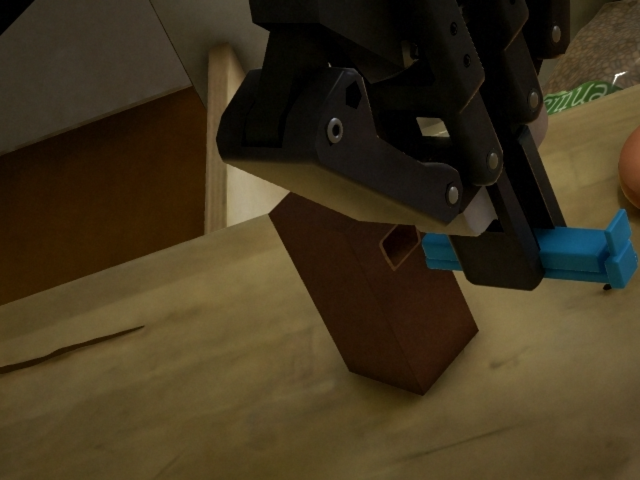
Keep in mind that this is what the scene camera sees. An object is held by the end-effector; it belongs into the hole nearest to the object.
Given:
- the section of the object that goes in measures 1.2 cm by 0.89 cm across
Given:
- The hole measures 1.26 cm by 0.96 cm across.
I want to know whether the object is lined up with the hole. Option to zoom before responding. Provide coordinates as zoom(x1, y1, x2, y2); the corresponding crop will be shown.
zoom(320, 150, 550, 380)
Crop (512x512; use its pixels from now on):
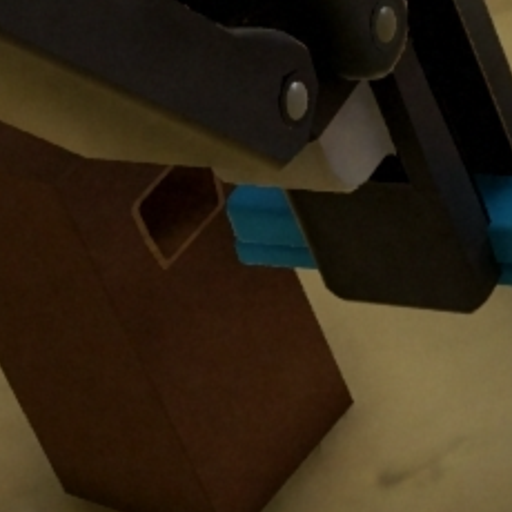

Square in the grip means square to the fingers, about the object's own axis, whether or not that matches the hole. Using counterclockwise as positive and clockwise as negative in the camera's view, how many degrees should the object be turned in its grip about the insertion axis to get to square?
+5°

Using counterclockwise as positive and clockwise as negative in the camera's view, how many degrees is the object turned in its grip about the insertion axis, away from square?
-5°

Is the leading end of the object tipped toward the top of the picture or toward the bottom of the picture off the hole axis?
Down

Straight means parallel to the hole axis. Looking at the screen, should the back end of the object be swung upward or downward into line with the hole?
downward

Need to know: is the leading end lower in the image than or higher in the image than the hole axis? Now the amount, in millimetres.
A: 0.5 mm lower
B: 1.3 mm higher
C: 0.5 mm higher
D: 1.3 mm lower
B

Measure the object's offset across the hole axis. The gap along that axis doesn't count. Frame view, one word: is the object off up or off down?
up

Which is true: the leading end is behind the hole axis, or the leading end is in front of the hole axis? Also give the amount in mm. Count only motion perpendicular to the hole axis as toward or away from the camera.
Behind, 3.3 mm

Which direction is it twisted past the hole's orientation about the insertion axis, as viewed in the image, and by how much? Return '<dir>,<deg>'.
clockwise,6

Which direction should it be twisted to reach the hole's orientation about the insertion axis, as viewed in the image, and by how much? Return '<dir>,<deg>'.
counterclockwise,6

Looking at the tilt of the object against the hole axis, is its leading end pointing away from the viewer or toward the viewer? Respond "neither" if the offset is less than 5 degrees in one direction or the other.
Toward

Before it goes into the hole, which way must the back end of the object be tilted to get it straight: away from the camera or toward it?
The back end must be tilted 7° toward the camera.
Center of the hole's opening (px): (181,202)
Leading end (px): (249,208)
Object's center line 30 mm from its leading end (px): (467,224)
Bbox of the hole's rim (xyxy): [139, 143, 218, 257]
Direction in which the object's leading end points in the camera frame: [-0.80, -0.06, 0.60]
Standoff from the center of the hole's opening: 8.0 mm
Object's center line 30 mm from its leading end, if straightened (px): (443,256)
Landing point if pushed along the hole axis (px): (201,196)
